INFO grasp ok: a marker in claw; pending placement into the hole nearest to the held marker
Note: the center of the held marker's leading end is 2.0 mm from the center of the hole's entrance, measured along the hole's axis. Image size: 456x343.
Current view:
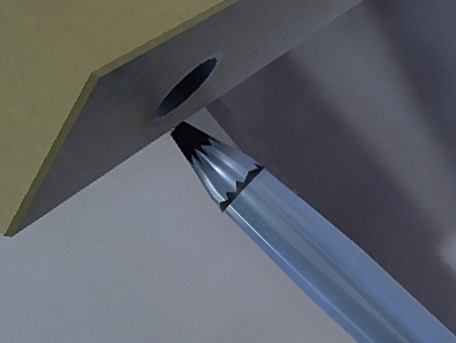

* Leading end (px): (176, 127)
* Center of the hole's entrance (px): (186, 87)
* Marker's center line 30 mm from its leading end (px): (367, 302)
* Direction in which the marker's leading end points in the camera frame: [-0.72, -0.68, -0.12]
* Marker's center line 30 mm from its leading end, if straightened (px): (361, 311)
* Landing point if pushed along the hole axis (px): (164, 115)
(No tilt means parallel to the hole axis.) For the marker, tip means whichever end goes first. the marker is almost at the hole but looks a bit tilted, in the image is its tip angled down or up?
its tip is angled down.
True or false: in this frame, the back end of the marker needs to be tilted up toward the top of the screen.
False
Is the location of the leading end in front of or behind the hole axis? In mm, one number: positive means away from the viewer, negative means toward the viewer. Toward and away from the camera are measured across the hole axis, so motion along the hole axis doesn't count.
2.3
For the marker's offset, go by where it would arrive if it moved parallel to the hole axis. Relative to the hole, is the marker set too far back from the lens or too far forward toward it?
Too far back from the lens, 2.3 mm.
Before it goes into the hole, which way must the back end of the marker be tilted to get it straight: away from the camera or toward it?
The back end must be tilted 4° toward the camera.
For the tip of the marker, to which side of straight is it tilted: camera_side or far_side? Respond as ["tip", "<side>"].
["tip", "camera_side"]
